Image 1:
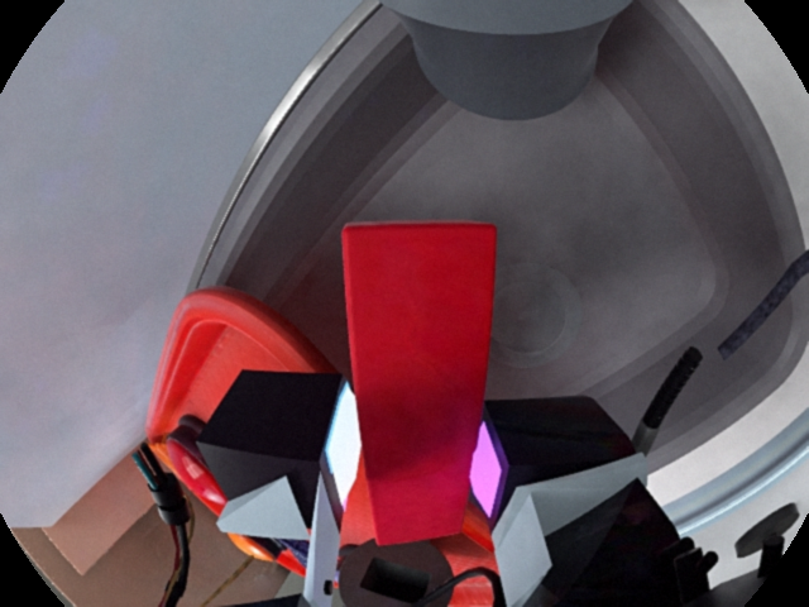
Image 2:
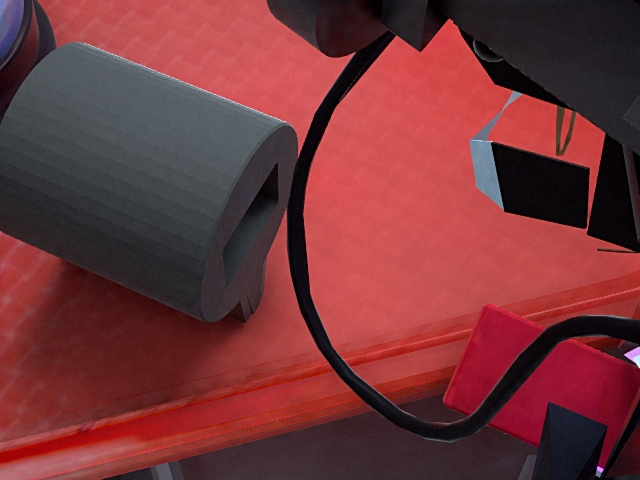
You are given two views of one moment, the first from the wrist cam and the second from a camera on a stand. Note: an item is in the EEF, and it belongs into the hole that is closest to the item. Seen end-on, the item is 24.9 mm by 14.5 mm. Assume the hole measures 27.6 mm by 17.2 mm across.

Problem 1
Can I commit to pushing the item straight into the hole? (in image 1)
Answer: No. Swing the item's tail end 6° toward the camera, pivoting on its leading end. Turn it 28° clockwise, as seen from its tail end. Shift the item 8 mm left and 4 mm toward the camera. Then guide it straight in.
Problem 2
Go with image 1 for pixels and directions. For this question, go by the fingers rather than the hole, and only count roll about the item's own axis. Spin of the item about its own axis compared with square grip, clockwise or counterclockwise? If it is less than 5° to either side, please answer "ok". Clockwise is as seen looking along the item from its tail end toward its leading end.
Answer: Counterclockwise
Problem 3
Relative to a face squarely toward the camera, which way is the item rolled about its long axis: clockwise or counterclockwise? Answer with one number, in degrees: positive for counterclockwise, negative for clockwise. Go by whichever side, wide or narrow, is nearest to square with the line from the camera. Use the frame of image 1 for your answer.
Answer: 11
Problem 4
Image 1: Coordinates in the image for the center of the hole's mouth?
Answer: (395, 581)
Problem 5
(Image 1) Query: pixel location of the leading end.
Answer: (415, 522)
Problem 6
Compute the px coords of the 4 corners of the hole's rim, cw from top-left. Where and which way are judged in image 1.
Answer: (373, 556), (432, 573), (420, 606), (358, 586)
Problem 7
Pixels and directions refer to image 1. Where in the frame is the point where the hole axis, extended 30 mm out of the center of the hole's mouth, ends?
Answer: (393, 561)
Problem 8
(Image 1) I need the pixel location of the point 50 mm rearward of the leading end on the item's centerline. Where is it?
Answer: (416, 390)
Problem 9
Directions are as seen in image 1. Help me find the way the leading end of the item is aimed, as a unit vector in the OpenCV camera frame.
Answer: [0.02, 0.95, 0.30]
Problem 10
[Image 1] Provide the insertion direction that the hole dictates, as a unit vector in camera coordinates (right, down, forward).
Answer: [0.01, 0.91, 0.41]
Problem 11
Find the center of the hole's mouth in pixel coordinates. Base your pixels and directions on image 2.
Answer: (251, 224)
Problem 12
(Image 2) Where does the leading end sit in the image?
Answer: (463, 353)
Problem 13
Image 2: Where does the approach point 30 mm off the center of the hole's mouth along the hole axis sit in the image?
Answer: (368, 273)
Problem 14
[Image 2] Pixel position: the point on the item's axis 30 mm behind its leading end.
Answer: (587, 407)
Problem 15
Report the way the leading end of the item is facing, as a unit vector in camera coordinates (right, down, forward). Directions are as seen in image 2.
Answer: [-0.91, -0.39, 0.11]
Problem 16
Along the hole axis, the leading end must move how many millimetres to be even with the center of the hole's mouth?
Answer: 57 mm
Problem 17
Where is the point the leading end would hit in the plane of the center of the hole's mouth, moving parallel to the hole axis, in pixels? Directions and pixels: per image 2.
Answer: (241, 258)
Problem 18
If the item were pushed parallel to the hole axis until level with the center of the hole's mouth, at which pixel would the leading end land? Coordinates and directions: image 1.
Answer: (413, 573)
